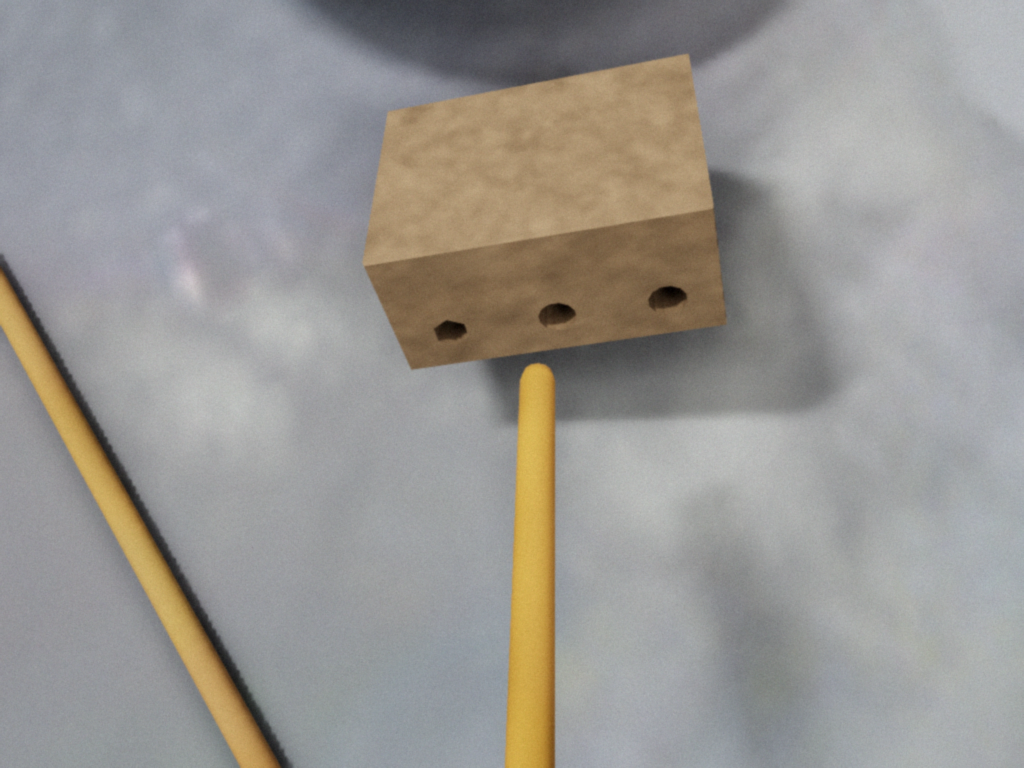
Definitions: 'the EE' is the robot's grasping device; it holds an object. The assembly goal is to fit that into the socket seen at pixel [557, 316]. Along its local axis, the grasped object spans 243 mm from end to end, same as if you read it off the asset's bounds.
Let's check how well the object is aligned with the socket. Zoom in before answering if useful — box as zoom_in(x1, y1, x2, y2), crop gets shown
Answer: zoom_in(350, 190, 700, 540)
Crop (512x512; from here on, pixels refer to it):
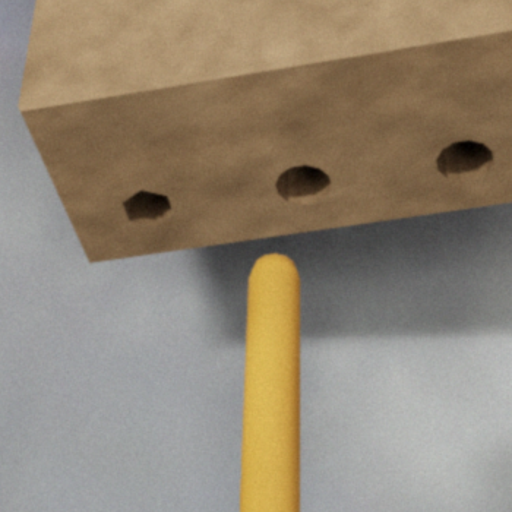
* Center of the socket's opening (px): (303, 185)
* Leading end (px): (274, 266)
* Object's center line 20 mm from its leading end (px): (272, 394)
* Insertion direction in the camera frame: [0.02, -0.75, 0.66]
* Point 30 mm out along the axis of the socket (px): (305, 350)
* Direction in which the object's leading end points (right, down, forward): [0.03, -0.77, 0.64]
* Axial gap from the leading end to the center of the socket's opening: 23.3 mm
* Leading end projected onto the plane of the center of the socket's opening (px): (275, 140)
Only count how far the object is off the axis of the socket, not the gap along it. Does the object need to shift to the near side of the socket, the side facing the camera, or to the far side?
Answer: far
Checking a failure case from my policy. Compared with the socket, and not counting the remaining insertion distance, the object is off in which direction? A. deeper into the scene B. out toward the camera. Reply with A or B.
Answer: B
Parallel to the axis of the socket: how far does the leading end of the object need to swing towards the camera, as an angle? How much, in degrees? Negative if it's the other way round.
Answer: -2
